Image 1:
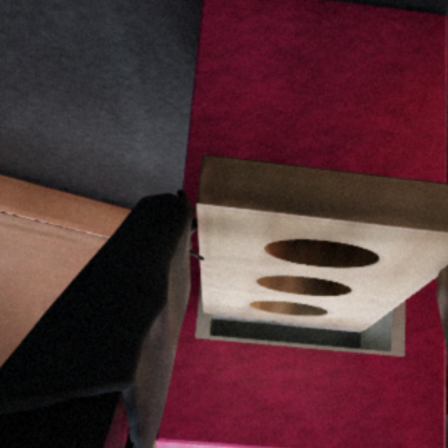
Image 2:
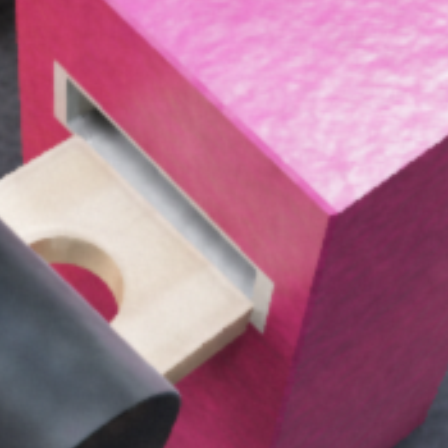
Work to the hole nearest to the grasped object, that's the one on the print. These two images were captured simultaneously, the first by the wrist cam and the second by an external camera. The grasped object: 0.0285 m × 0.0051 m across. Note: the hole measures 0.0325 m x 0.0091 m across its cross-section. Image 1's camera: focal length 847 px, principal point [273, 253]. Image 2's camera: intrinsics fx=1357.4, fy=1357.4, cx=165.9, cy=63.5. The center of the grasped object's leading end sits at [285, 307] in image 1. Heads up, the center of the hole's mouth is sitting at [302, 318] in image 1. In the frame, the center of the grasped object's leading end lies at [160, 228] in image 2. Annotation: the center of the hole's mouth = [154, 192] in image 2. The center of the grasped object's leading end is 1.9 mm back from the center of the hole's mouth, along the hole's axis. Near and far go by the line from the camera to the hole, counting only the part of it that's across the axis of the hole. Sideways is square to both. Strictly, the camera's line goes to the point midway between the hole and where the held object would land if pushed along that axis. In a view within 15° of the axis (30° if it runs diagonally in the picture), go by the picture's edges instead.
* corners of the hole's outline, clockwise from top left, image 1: [214, 285], [392, 302], [391, 351], [209, 335]
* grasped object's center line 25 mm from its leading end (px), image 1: [299, 280]
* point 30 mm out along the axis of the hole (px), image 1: [334, 272]
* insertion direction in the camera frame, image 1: [-0.12, 0.30, 0.95]
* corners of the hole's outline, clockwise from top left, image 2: [66, 76], [257, 270], [248, 315], [66, 125]
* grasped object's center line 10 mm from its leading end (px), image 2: [91, 275]
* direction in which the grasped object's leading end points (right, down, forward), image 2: [0.73, -0.43, 0.53]
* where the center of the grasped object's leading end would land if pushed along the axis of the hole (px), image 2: [174, 219]
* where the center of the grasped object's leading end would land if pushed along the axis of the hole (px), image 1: [283, 310]
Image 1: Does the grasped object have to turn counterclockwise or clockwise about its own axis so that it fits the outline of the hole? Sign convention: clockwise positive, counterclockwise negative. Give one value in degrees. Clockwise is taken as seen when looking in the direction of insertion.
-2
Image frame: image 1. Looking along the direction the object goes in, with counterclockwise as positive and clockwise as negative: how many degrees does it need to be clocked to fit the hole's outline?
2°
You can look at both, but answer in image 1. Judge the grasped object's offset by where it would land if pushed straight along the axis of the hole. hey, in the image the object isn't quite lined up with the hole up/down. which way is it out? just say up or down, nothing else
up
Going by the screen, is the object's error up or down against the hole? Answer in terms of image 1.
The error is up on the screen.
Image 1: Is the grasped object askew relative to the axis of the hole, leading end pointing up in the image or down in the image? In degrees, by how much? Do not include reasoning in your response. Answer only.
5° up
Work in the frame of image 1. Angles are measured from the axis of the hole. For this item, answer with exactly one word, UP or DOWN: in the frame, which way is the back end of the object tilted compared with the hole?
DOWN
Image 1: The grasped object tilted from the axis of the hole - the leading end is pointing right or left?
right
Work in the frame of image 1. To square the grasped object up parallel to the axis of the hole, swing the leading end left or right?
left
